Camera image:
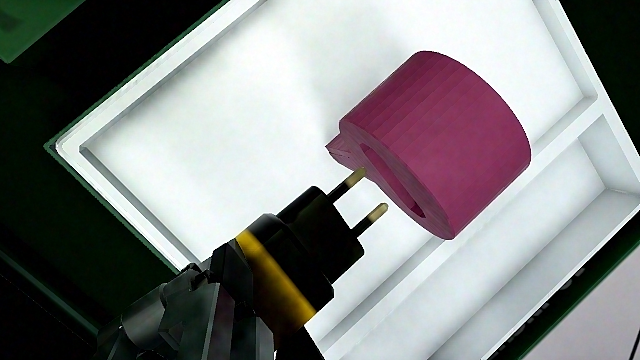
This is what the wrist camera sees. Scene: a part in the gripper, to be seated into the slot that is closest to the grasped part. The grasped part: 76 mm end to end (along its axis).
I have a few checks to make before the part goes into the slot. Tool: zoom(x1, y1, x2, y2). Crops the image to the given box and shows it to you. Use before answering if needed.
zoom(150, 50, 410, 310)
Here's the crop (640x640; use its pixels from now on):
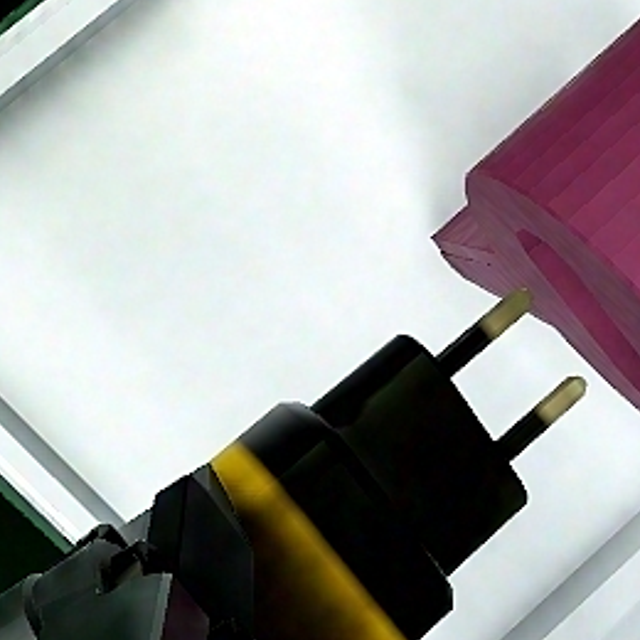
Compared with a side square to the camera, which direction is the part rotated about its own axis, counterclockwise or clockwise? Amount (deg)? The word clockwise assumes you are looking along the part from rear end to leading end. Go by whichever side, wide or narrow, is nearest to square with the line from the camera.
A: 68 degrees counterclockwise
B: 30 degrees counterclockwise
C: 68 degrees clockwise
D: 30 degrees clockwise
D
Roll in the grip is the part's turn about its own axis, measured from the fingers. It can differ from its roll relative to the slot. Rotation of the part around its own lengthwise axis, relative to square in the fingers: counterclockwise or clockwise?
clockwise
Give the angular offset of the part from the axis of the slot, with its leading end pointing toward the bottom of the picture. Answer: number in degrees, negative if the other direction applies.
1
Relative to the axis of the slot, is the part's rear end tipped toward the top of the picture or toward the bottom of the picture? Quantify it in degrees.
up, 1 degree
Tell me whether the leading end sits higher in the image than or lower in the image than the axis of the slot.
higher
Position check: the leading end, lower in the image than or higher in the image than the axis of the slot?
higher
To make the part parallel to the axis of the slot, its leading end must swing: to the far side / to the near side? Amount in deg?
near side, 7 degrees
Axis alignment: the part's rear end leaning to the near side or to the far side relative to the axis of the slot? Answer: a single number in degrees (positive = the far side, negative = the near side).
-7
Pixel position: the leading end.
[556, 337]
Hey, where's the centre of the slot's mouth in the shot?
[597, 323]
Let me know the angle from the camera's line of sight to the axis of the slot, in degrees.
78 degrees
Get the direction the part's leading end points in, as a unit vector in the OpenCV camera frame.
[0.75, -0.63, 0.22]
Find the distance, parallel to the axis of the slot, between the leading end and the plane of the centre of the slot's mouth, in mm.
6.3 mm
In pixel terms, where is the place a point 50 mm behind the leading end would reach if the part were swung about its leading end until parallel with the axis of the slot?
[317, 558]
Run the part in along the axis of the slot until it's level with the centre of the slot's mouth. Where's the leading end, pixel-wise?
[585, 310]
